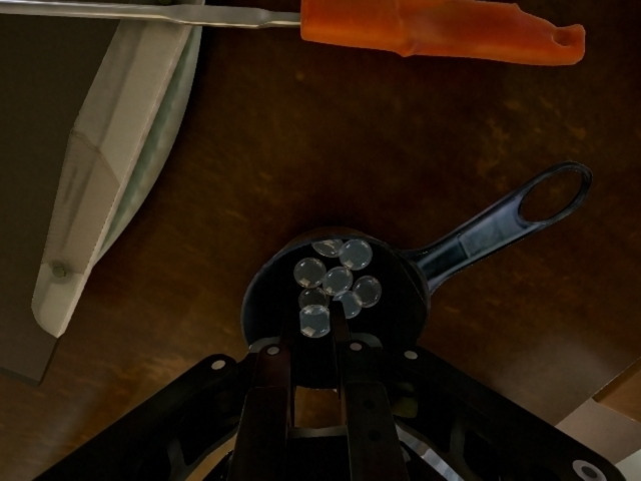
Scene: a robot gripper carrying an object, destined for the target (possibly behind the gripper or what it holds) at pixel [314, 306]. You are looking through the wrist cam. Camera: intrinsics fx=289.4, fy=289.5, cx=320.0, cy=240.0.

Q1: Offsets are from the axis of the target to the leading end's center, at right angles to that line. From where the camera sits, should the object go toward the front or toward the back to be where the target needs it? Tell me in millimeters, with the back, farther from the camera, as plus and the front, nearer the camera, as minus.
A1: +5 mm

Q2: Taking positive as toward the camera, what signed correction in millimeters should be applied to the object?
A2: -5 mm
